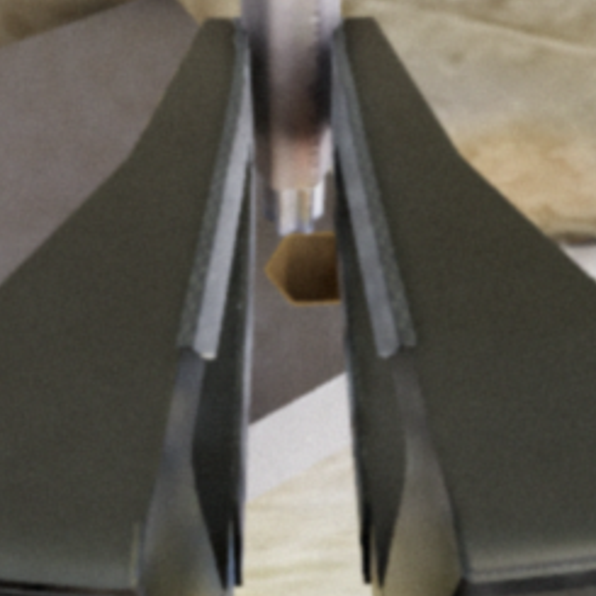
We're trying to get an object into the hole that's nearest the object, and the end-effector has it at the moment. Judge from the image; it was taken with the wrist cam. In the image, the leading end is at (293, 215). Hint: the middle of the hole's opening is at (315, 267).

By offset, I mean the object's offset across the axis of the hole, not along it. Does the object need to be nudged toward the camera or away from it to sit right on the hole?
Away from it
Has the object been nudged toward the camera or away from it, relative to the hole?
Toward it
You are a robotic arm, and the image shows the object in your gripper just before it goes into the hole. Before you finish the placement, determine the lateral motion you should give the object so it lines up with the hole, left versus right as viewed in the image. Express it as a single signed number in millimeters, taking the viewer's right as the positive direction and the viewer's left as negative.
+3.9 mm
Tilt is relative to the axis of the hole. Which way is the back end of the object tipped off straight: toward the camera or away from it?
The back end is tipped toward the camera.
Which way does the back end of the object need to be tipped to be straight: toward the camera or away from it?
The back end needs to be tipped away from the camera.
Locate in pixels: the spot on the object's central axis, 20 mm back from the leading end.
(292, 127)
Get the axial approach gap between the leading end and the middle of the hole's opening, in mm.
21.6
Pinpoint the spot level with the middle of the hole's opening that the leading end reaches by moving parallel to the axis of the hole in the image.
(287, 299)
